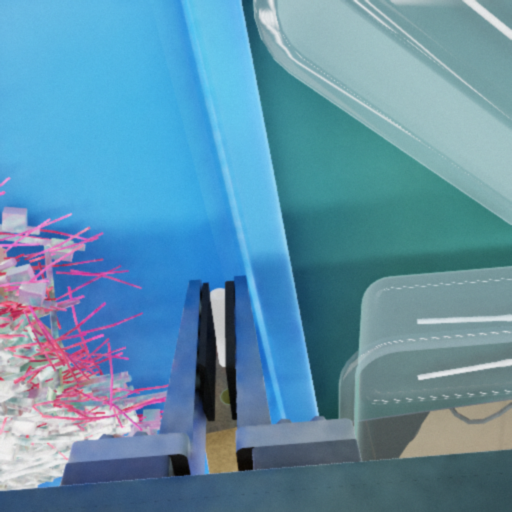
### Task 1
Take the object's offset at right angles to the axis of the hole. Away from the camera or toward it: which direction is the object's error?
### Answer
Toward the camera.
